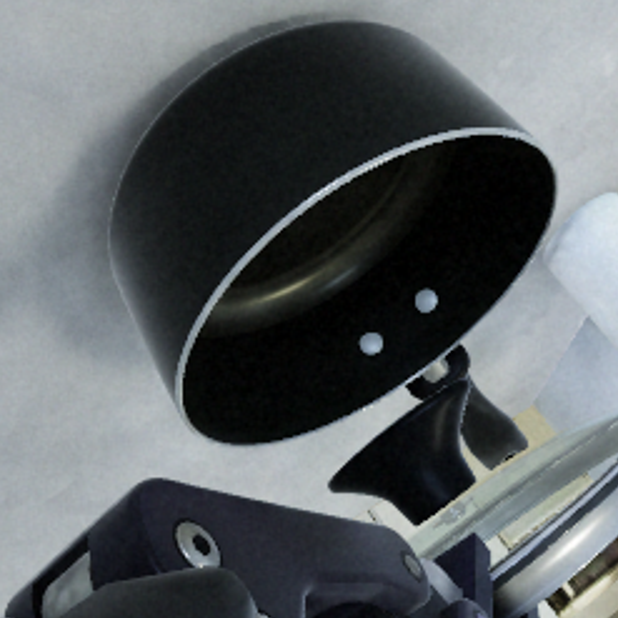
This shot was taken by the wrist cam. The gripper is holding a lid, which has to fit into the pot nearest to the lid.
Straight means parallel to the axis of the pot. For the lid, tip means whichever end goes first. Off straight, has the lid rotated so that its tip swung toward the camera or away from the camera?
Toward the camera
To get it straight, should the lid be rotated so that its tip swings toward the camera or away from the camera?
Away from the camera
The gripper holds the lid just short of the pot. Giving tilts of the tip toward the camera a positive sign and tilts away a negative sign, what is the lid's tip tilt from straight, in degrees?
+10°
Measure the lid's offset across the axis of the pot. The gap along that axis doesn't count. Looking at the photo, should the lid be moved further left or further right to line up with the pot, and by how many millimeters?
Further right, 23 mm
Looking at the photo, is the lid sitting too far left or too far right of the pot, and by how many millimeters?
Too far left, 23 mm
